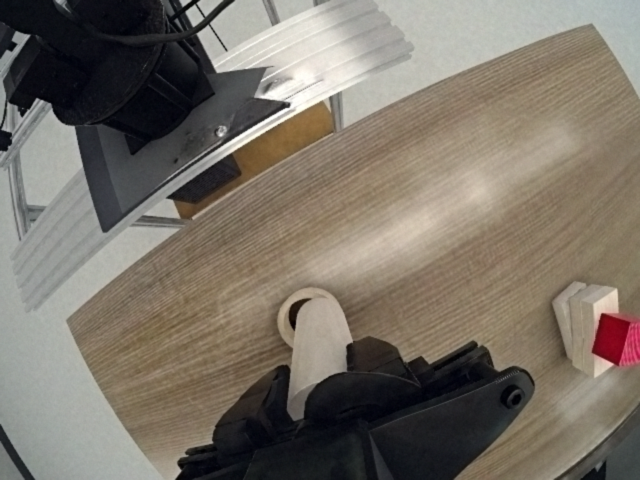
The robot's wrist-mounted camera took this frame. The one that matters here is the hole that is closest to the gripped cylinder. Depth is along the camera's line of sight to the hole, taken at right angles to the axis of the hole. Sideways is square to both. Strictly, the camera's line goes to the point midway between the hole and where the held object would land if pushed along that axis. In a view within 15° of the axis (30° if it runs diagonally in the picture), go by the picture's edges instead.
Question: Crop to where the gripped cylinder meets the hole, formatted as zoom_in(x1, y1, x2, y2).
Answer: zoom_in(250, 260, 380, 390)
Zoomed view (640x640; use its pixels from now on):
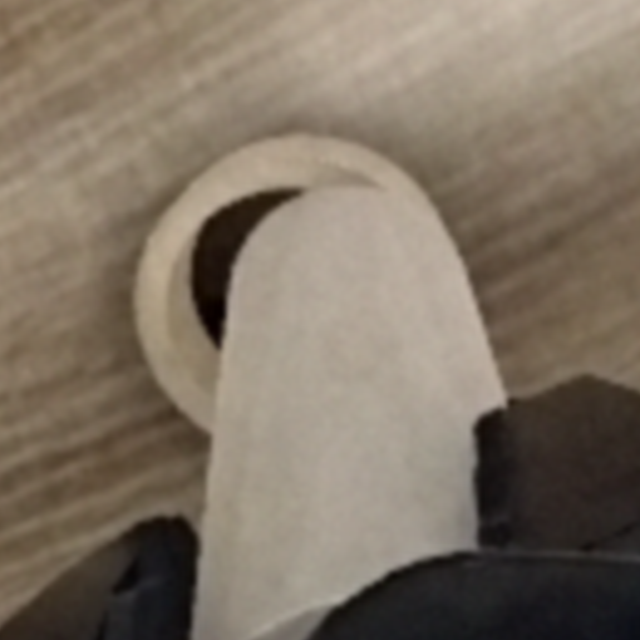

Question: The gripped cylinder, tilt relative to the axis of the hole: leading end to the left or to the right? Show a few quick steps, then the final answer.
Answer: Leading end at (348, 296)
50 mm back along its center line: (367, 485)
If it were straight, that would be at (299, 442)
The difference has a component of 79.8 px to the right
At about 10.78 px/mm, that's 79.8 / 10.78 = 7.4 mm
Its tail end leans asin(7.4 / 50) = 9° that way, so its leading end points to the left
Answer: left

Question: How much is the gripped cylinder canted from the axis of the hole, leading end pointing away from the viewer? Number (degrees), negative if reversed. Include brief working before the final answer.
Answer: Leading end at (348, 296)
50 mm back along its center line: (367, 485)
If it were straight, that would be at (299, 442)
The difference has a component of 19.3 px away from the viewer
At about 9.77 px/mm, that's 19.3 / 9.77 = 2.0 mm
Its tail end leans asin(2.0 / 50) = 2° that way, so its leading end points toward the viewer
Answer: -2

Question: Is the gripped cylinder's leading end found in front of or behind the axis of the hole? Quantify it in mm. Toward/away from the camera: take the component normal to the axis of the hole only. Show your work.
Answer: Leading end at (348, 296), hole at (291, 313)
Gap along the axis ≈ 2.7 mm
Pushed straight in, it lands at (350, 290)
Its miss has a component of 42.0 px toward the viewer
Scale that way ≈ 7.47 px/mm
Offset = 42.0 / 7.47 = 5.6 mm
Answer: in front, 5.6 mm

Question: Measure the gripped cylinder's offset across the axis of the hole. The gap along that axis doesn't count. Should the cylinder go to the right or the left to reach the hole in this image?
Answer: The left

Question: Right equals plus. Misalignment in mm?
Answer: 5.8 mm
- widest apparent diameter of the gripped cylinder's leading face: 237 px
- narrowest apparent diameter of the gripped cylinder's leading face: 217 px
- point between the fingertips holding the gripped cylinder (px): (385, 581)
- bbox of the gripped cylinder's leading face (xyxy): [230, 184, 465, 401]
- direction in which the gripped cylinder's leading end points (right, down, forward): [-0.03, -0.10, 0.99]
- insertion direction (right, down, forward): [0.09, -0.01, 1.00]
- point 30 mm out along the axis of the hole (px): (256, 390)
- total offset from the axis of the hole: 8.1 mm
